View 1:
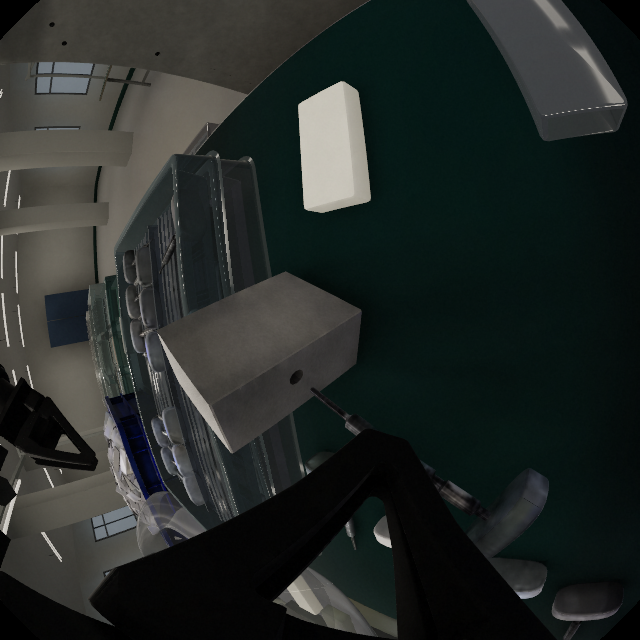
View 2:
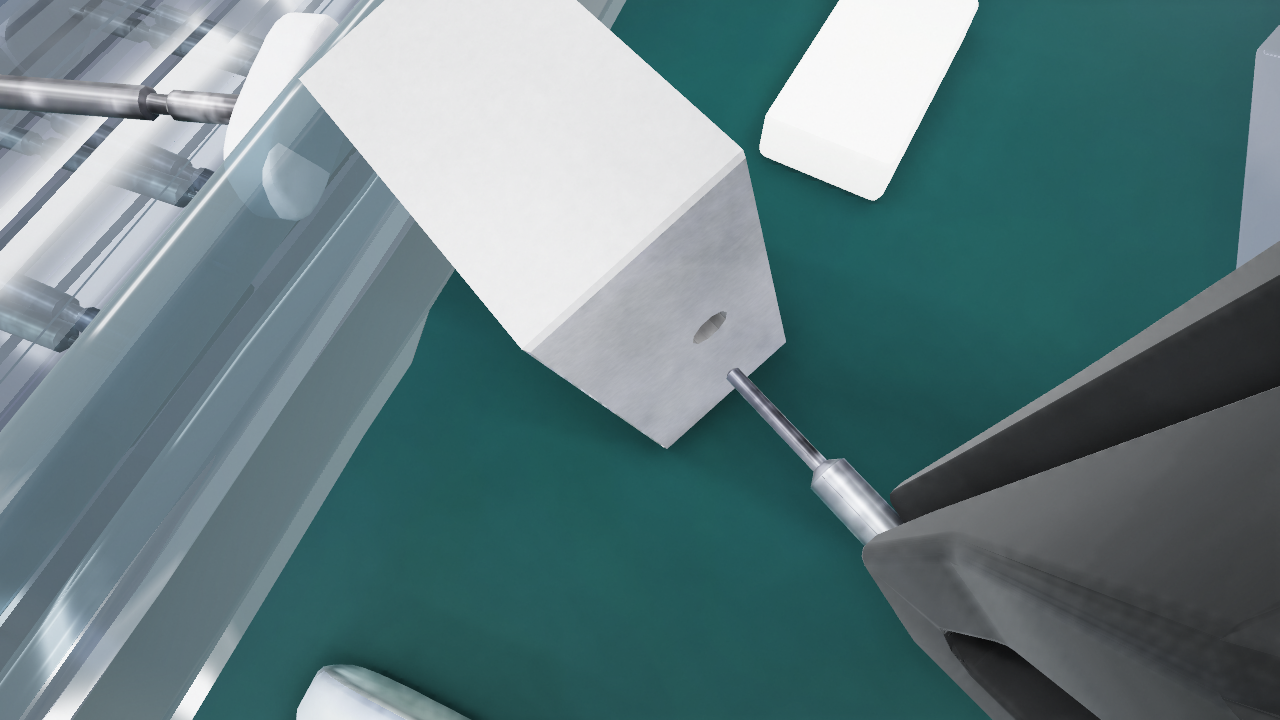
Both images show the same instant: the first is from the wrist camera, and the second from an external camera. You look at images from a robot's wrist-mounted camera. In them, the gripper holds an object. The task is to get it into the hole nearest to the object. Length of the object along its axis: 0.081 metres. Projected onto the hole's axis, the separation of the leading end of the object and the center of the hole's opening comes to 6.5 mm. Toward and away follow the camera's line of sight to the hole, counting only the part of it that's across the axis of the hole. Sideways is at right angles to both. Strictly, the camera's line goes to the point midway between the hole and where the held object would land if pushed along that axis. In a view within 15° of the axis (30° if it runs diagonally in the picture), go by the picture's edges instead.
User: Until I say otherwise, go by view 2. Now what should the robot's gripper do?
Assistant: Move the object 2.2 mm right and 0.9 mm toward the camera. Then slide it straight in.
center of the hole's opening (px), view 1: [296, 377]
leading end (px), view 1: [311, 389]
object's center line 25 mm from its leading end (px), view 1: [364, 430]
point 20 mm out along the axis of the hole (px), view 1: [337, 408]
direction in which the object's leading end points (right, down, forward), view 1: [-0.69, -0.43, 0.58]
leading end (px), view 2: [730, 371]
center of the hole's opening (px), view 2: [709, 327]
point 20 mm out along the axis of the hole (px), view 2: [808, 430]
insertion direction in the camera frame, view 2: [-0.63, -0.70, 0.35]
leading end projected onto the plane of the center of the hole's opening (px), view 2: [700, 339]
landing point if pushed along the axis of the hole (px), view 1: [299, 379]

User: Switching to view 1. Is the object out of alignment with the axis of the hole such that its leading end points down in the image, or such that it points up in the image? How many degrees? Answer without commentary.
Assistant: up, 1 degree

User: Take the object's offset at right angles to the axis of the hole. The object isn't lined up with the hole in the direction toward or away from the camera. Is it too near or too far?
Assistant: Too far
